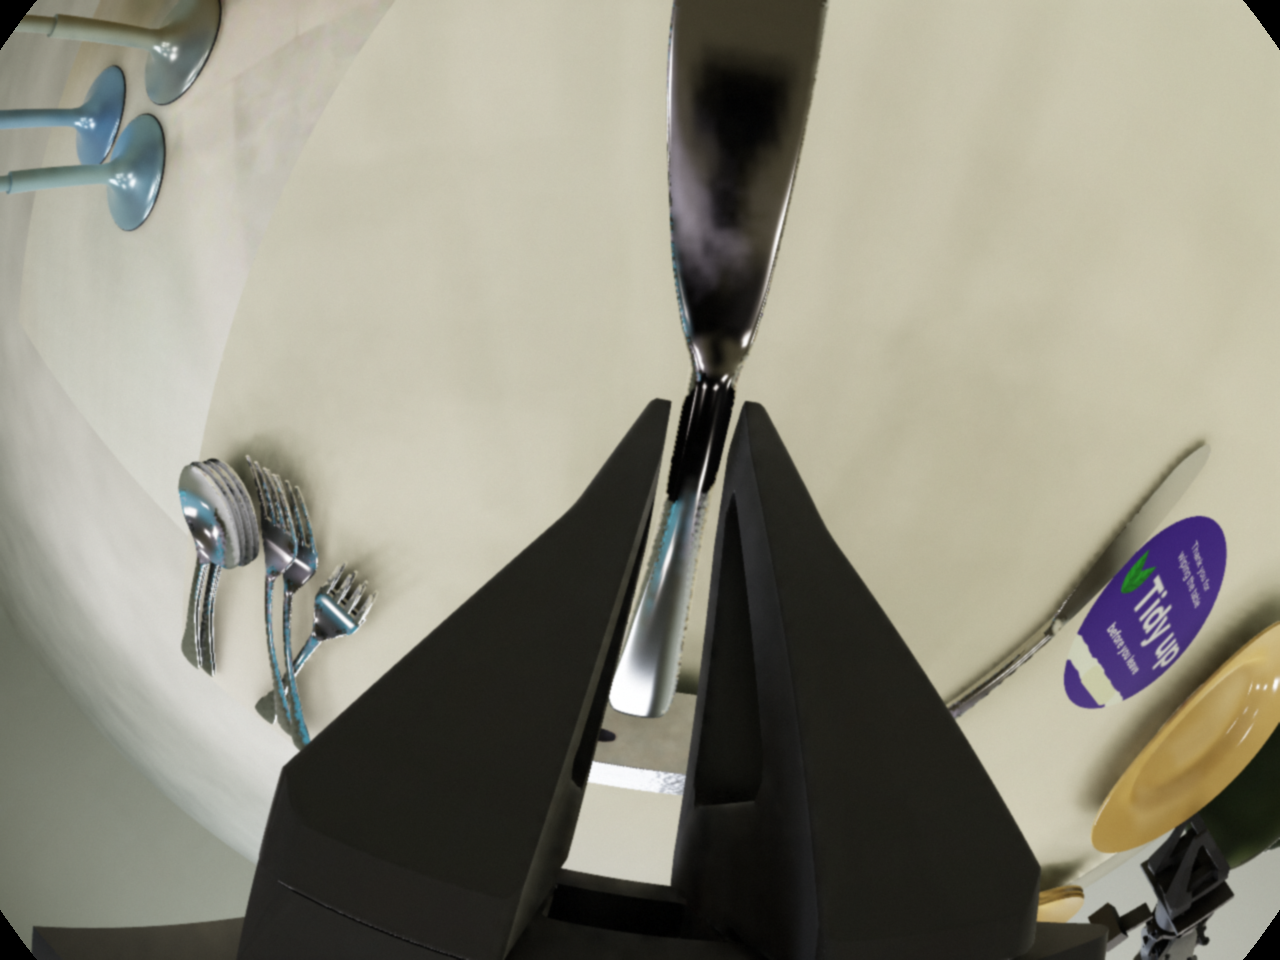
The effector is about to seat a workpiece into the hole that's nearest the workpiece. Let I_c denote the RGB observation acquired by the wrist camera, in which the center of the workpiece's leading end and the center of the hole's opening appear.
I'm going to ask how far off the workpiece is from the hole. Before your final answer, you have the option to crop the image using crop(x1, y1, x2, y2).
crop(570, 560, 820, 810)
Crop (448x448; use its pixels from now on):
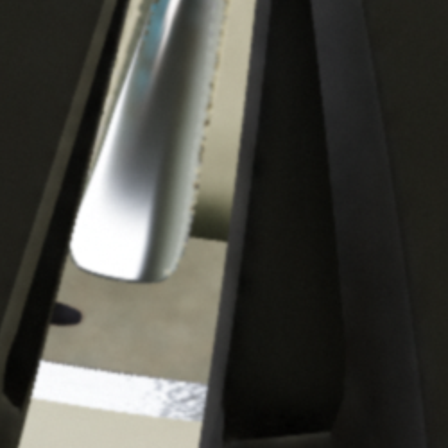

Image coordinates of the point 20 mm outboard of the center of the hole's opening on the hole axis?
(37, 267)

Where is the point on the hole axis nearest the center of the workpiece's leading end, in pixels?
(39, 237)

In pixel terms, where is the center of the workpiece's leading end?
(118, 277)

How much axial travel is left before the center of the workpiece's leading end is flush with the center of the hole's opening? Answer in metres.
0.032 m

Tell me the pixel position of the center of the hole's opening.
(33, 309)

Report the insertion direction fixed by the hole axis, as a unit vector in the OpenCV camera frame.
[-0.11, 0.77, 0.63]

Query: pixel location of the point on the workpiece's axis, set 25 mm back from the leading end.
(136, 205)

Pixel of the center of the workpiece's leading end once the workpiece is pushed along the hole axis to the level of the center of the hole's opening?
(101, 343)

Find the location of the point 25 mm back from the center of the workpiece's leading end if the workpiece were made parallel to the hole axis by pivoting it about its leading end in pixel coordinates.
(135, 206)

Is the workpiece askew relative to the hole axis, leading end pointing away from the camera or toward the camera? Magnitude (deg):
1° toward

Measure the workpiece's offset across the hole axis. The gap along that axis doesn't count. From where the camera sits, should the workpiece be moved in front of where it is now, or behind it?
behind

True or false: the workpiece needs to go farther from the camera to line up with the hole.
True
